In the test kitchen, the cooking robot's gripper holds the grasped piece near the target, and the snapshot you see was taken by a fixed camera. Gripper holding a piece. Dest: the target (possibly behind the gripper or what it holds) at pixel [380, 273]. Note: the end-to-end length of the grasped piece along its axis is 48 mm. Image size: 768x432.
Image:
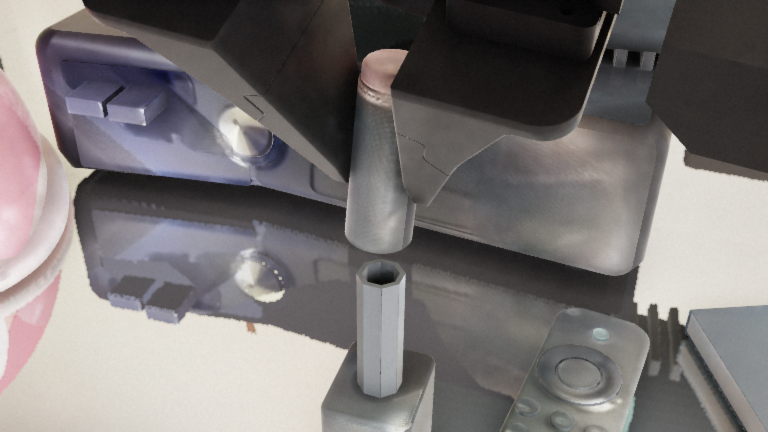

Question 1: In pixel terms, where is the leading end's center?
(378, 232)

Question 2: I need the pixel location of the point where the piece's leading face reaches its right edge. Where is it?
(412, 235)

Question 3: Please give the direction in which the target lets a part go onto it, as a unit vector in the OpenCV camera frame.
[-0.01, 0.83, 0.56]

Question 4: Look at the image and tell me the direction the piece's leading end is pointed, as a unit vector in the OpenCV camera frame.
[-0.09, 0.81, 0.58]

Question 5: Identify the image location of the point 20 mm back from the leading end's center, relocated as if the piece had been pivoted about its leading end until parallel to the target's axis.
(379, 164)

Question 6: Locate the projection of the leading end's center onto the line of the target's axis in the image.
(381, 228)

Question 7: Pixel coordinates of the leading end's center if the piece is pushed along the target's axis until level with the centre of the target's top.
(378, 277)

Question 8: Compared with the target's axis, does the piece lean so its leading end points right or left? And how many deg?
4.4 degrees left

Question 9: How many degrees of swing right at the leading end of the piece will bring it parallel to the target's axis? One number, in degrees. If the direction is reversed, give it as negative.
4.4

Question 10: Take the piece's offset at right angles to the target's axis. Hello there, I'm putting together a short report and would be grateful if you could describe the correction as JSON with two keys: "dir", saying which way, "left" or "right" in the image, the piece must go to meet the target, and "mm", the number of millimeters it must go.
{"dir": "right", "mm": 1}

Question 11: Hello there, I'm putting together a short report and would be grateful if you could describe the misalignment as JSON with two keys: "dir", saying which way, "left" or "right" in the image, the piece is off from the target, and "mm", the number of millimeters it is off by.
{"dir": "left", "mm": 1}

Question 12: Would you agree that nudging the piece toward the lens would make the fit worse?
Yes

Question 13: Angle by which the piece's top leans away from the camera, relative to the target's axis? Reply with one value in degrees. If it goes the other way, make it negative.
-2.2

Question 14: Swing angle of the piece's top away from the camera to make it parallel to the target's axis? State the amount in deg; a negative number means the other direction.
2.2
